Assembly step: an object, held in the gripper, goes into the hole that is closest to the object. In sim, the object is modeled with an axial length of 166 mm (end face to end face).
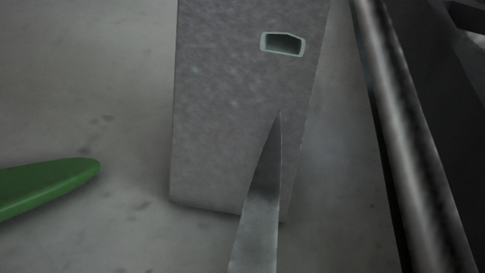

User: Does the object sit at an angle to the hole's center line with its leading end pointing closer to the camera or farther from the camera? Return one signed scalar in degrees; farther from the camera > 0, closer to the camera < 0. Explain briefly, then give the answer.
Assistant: Leading end at (279, 109)
30 mm back along its center line: (264, 200)
If it were straight, that would be at (265, 196)
The difference has a component of 4.1 px farther from the camera
At about 4.67 px/mm, that's 4.1 / 4.67 = 0.9 mm
Its back end leans asin(0.9 / 30) = 2° that way, so its leading end points closer to the camera
=> -2
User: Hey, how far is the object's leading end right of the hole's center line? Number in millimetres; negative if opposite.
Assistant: 1.8
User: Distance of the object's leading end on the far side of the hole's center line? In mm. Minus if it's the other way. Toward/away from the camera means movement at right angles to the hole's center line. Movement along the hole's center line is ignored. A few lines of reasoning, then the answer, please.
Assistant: Leading end at (279, 109), hole at (282, 43)
Gap along the axis ≈ 21.5 mm
Pushed straight in, it lands at (286, 66)
Its miss has a component of 22.5 px farther from the camera
Scale that way ≈ 3.83 px/mm
Offset = 22.5 / 3.83 = 5.9 mm
=> 5.9
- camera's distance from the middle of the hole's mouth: 13.3 cm
